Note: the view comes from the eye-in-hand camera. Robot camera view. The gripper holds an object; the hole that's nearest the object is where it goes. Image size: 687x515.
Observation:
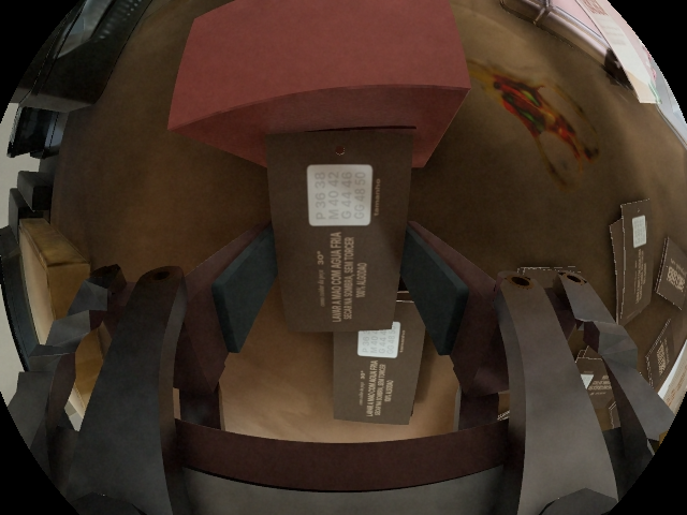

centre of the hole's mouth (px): (337, 129)
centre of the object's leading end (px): (339, 131)
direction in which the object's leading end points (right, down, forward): [0.01, -0.88, -0.47]
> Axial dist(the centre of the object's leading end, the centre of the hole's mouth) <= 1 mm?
yes
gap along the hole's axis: 0 mm
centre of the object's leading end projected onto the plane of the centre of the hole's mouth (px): (339, 129)
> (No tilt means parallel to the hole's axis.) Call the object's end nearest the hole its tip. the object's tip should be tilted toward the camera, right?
no
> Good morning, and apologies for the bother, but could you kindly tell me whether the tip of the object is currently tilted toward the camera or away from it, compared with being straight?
Toward
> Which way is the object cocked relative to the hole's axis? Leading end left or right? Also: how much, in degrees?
right, 1 degree
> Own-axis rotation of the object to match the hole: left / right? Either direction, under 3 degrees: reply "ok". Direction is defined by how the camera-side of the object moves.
left
